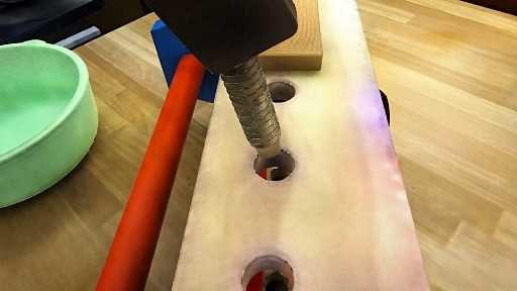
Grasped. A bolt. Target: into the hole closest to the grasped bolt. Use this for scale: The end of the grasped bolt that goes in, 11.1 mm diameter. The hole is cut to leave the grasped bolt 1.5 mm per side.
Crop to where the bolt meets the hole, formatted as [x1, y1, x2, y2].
[180, 50, 340, 210]
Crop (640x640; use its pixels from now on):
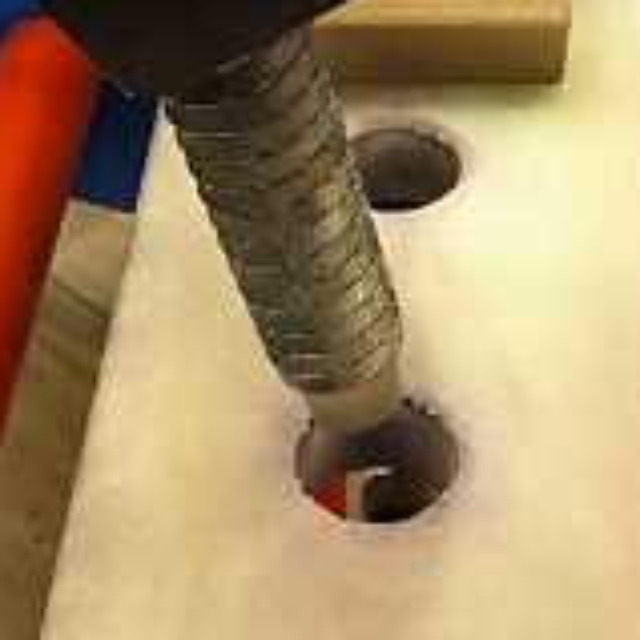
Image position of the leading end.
[357, 398]
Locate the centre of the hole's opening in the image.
[376, 456]
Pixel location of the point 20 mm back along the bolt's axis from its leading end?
[296, 230]
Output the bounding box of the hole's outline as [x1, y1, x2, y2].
[296, 396, 456, 520]
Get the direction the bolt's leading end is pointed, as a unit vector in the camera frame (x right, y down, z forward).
[0.25, 0.64, 0.73]
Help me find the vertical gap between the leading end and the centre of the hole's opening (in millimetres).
7.5
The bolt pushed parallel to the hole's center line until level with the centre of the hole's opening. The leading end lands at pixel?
[359, 454]
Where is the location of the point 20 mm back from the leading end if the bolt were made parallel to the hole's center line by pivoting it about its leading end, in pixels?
[350, 220]
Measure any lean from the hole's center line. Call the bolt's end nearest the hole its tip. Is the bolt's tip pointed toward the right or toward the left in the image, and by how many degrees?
Toward the right, 12°
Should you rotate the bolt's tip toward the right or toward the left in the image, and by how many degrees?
Toward the left, 12°
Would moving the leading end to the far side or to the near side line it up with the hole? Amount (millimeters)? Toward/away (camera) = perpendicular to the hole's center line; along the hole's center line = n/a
0.3 mm to the near side
